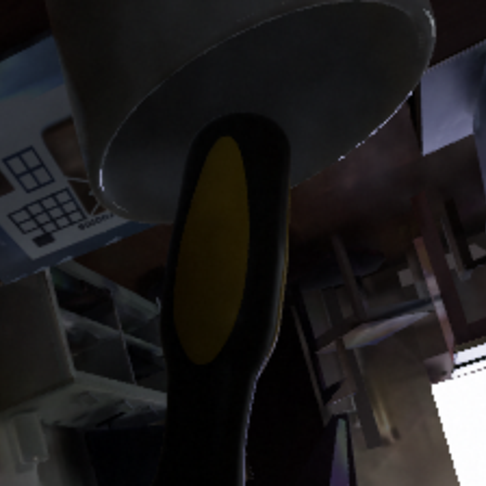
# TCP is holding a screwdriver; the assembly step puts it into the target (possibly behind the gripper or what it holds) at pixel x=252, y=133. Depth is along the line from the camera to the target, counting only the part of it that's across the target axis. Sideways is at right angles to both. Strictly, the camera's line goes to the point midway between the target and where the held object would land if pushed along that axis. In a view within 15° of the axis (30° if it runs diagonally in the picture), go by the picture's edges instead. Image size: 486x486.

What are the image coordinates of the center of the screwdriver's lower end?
(241, 128)

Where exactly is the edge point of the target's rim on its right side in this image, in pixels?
(422, 53)

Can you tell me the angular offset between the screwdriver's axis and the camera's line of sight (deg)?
59.0

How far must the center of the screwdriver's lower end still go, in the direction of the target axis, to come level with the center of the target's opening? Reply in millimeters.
2.2 mm

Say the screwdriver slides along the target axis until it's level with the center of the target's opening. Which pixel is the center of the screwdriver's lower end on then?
(238, 119)

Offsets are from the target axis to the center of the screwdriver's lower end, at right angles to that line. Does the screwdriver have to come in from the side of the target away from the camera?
No

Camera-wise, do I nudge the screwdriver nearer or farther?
farther

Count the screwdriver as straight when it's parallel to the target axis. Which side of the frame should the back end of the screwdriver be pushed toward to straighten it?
Right

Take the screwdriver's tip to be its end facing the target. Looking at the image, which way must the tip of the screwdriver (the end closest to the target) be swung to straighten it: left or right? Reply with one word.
left
